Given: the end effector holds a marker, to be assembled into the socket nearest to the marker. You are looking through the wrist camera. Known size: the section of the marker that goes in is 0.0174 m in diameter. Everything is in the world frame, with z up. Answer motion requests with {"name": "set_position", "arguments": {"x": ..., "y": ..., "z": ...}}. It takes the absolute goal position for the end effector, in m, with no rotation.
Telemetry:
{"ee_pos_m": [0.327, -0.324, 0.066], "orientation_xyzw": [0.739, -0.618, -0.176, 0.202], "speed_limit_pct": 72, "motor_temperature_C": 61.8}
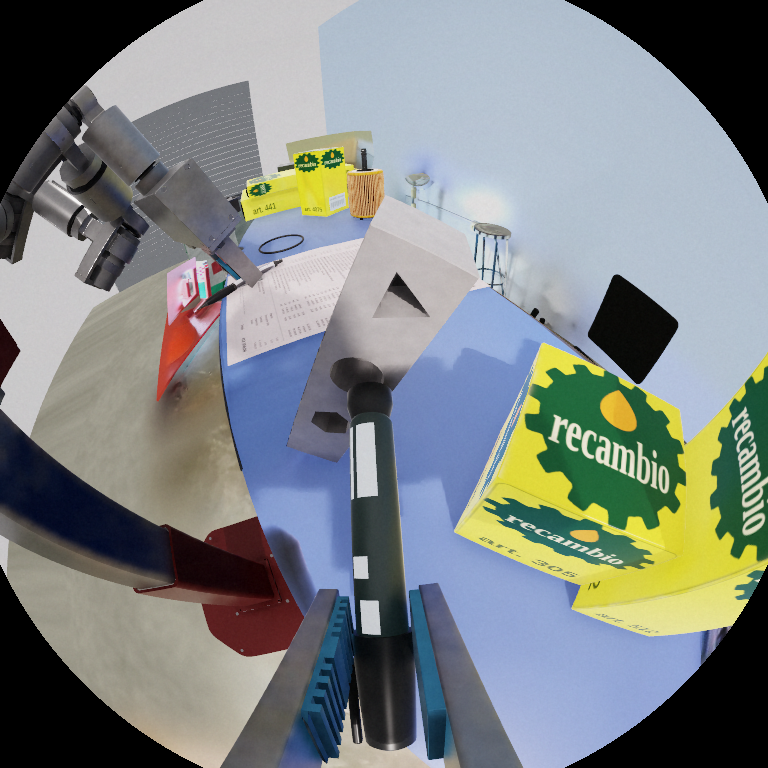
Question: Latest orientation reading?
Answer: [0.739, -0.618, -0.176, 0.202]
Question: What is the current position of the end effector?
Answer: [0.327, -0.324, 0.066]
